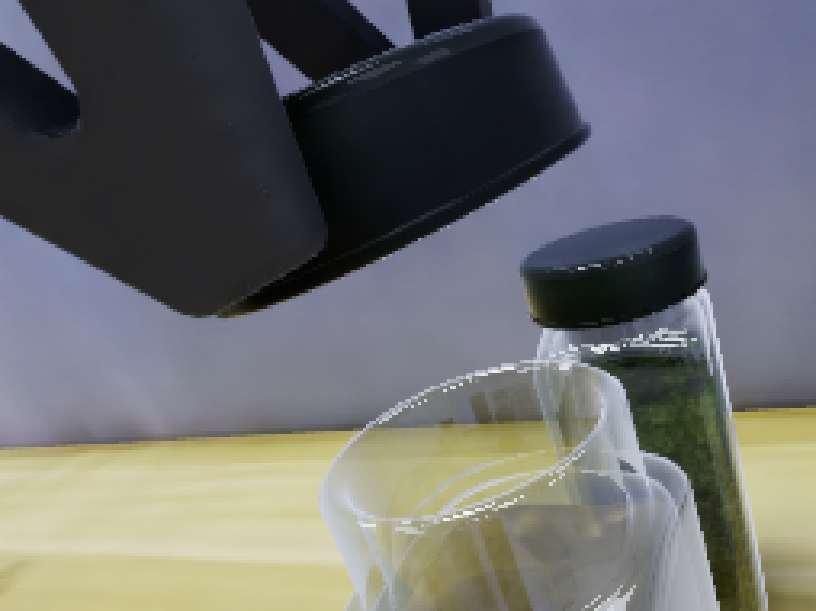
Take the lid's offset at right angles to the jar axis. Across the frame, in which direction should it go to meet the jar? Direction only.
left

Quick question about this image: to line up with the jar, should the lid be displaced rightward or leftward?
It should be displaced leftward.

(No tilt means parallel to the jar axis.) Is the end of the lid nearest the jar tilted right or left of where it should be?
right

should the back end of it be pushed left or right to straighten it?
right
